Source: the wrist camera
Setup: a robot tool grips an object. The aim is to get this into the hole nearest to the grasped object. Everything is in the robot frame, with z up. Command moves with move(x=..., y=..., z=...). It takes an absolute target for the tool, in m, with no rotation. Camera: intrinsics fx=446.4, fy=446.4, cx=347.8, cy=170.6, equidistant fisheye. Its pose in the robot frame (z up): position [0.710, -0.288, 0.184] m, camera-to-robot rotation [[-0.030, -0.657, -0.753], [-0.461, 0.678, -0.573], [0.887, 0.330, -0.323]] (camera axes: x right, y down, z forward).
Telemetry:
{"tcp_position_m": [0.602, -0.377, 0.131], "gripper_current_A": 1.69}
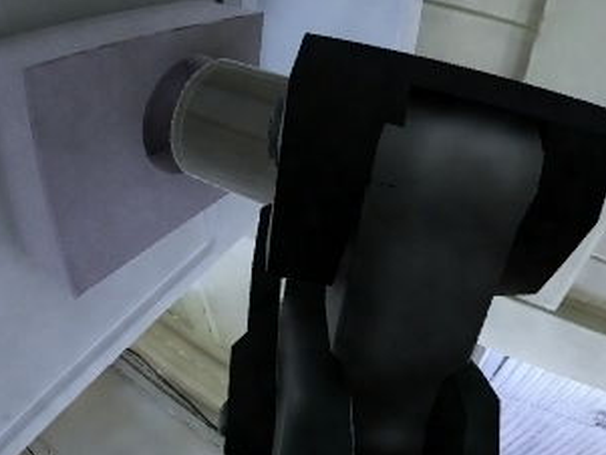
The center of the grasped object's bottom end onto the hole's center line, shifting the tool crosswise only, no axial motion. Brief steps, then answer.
Now at [0.602, -0.377, 0.131]
Move by [0.001, 0.003, 0.000]
x: 0.602 + 0.001 = 0.603
y: -0.377 + 0.003 = -0.374
z: 0.131 + 0.000 = 0.131
Final answer: move(x=0.603, y=-0.374, z=0.131)
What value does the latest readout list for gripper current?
1.69 A
